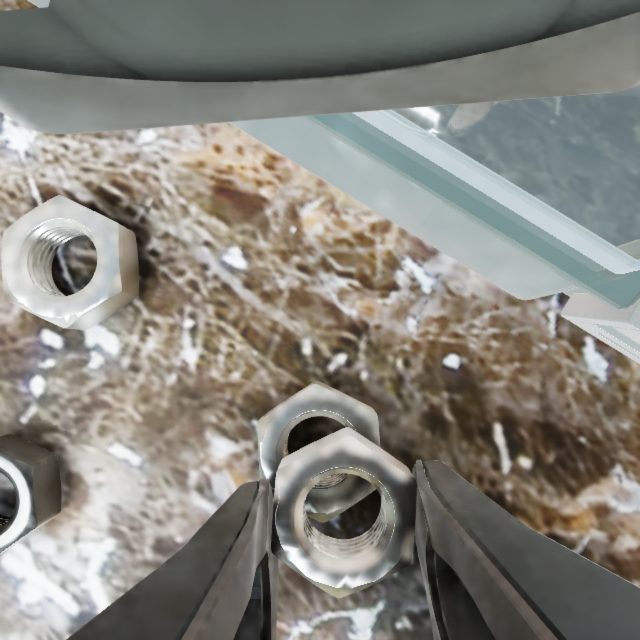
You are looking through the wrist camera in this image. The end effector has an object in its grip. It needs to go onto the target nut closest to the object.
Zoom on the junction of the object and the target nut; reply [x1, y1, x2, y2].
[230, 280, 590, 640]
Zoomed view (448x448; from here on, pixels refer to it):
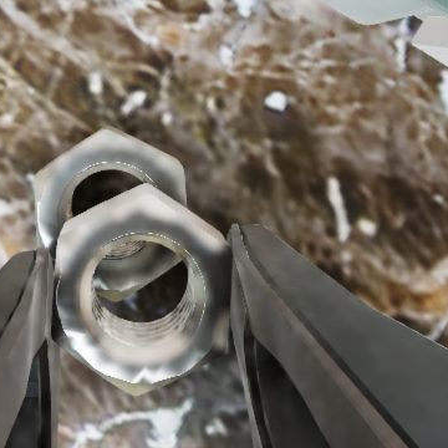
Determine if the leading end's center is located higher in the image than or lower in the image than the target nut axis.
Lower
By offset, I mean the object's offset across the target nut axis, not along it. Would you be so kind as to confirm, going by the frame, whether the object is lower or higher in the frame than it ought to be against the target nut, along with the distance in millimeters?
Lower, 8 mm
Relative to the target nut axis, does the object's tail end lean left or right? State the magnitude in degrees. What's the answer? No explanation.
0°
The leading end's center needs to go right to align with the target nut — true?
No
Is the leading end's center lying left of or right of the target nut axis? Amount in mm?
Right, 4 mm
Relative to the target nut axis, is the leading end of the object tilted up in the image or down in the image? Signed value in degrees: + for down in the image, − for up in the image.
0
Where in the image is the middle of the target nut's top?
(111,216)
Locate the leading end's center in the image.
(140,272)
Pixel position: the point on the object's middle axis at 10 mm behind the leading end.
(141,291)
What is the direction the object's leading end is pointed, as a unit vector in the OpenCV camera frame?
[0.02, 0.04, 1.00]
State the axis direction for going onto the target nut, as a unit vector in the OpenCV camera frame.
[0.02, 0.05, 1.00]
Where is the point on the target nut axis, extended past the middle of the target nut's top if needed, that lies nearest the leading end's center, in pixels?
(110,220)
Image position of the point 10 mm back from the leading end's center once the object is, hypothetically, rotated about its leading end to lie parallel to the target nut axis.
(141,291)
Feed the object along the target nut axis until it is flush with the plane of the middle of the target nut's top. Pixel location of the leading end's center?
(139,266)
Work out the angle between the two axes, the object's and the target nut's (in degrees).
0°
